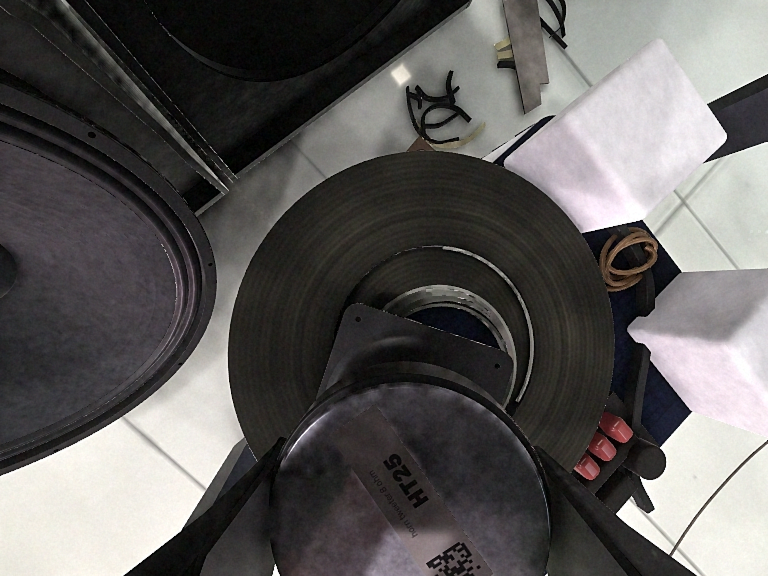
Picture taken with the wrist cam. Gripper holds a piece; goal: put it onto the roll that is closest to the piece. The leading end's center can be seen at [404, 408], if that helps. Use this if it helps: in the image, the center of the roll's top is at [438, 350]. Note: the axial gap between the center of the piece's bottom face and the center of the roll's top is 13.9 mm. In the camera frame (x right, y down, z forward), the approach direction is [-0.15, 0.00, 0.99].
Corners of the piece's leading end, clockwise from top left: [349, 299], [515, 354], [459, 518], [296, 460]
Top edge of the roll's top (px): [438, 150]
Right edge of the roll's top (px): [615, 345]
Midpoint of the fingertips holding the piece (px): [405, 440]
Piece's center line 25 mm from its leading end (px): [404, 428]
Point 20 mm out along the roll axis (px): [450, 357]
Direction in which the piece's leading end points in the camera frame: [0.05, -0.01, 1.00]
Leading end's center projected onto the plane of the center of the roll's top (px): [398, 399]

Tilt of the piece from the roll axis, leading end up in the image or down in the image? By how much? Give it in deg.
0°

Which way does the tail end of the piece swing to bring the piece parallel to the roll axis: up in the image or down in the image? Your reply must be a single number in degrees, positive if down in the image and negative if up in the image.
0

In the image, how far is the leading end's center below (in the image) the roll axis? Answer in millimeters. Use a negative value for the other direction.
27

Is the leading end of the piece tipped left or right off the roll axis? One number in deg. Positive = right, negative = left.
12
